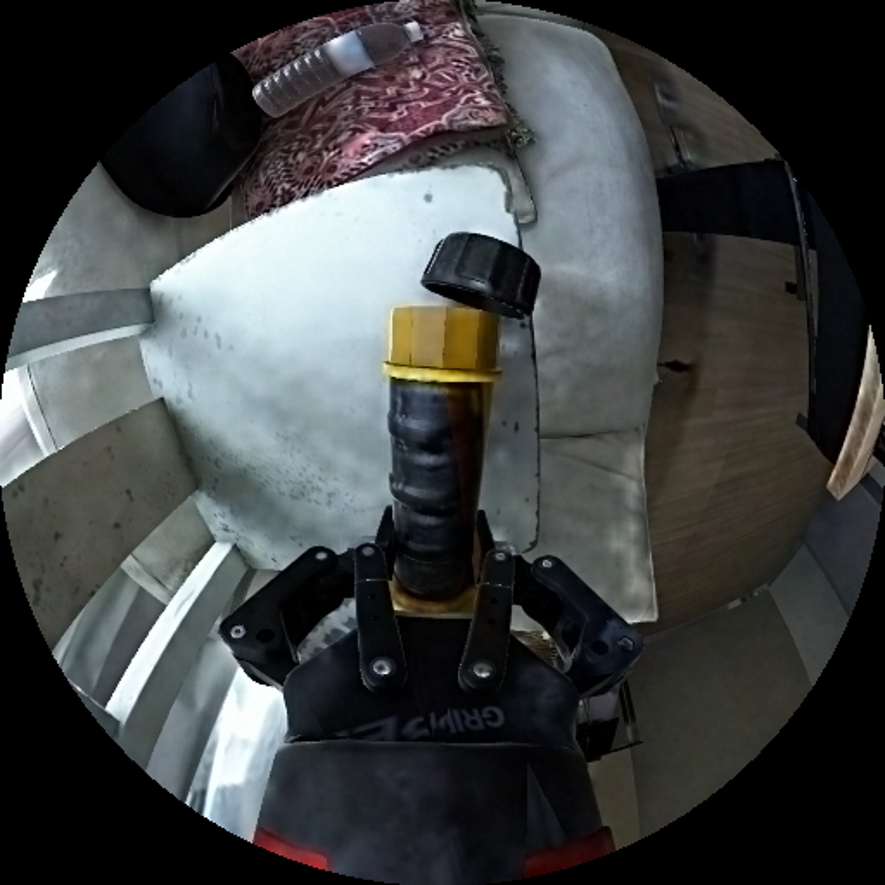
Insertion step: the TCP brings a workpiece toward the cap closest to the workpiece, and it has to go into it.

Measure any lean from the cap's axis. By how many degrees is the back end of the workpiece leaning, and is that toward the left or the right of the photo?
15°, toward the right.
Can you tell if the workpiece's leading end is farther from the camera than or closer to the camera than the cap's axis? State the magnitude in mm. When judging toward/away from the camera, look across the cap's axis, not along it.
Hard to tell from this view: somewhere between 21.0 mm closer and 3.0 mm farther. I'd look again from closer, or from another side.
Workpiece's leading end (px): (446, 312)
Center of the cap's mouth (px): (475, 301)
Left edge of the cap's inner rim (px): (424, 285)
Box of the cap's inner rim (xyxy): [425, 283, 524, 319]
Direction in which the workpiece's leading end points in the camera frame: [0.06, -0.94, -0.33]
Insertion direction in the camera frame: [0.30, -0.89, -0.33]
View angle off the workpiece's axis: 85°
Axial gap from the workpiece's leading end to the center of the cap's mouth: 10.1 mm
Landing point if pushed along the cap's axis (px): (453, 290)
